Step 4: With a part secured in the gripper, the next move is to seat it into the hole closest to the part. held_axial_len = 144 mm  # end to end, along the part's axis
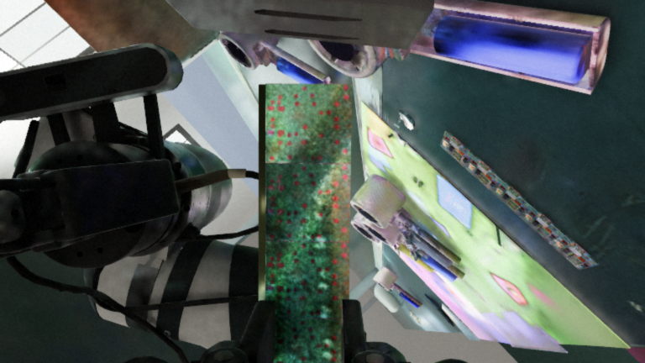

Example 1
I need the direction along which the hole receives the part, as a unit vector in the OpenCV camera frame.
[0.11, -0.99, -0.04]
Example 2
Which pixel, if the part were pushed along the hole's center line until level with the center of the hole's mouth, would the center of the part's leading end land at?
(310, 33)
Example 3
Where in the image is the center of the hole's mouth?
(311, 35)
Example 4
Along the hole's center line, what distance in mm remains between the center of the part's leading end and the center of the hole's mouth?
18.4 mm
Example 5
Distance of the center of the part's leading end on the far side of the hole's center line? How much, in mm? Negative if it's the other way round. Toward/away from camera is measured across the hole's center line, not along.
-3.0
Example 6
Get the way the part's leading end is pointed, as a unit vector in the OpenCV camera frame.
[0.01, -1.00, -0.06]
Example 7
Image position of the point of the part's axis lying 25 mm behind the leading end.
(304, 153)
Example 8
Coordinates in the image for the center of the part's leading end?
(305, 84)
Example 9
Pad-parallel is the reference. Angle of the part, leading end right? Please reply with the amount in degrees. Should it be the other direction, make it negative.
0
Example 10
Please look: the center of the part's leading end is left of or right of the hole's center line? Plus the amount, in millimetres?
Left, 0.5 mm
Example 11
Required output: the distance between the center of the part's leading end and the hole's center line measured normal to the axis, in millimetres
3.1 mm
